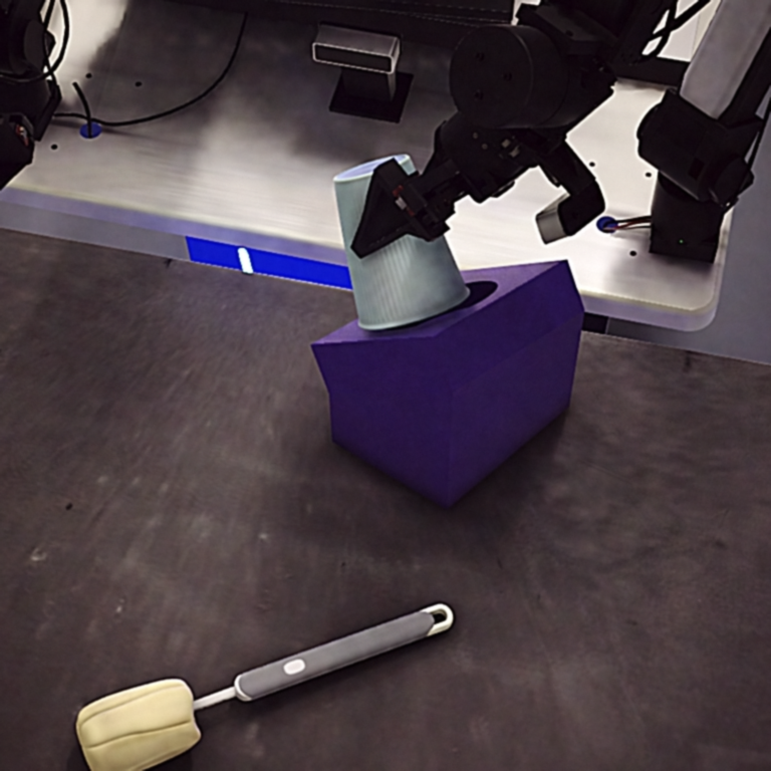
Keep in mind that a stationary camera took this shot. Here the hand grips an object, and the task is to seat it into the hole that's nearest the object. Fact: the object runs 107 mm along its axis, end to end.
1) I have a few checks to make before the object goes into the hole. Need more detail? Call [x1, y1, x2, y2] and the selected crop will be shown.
[270, 100, 580, 410]
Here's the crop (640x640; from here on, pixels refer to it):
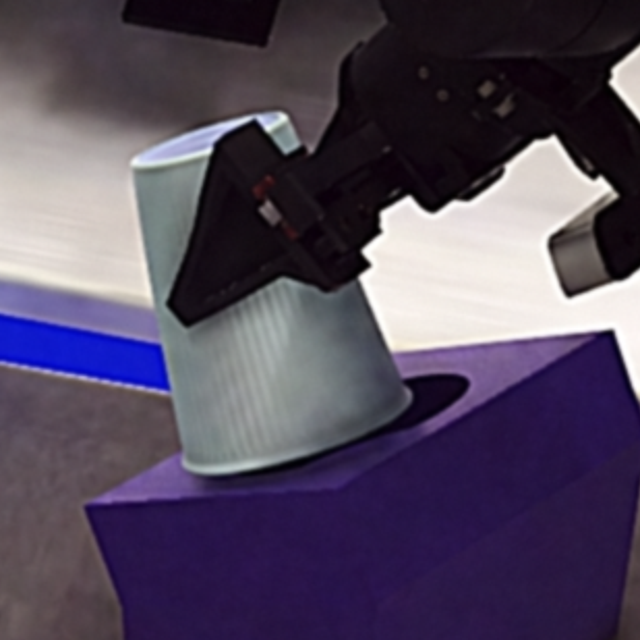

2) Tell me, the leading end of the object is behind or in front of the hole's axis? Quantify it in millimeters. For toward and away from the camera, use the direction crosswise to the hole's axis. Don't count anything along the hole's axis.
Unclear from this view: probably between 10.0 mm in front and 4.0 mm behind. A closer look or another angle would help.

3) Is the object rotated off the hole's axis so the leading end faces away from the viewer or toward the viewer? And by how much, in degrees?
away, 1°
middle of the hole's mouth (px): [348, 422]
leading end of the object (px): [298, 431]
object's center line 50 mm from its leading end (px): [257, 295]
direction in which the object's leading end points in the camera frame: [0.29, 0.92, 0.27]
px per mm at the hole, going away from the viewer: 0.6
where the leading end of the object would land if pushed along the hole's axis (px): [302, 441]
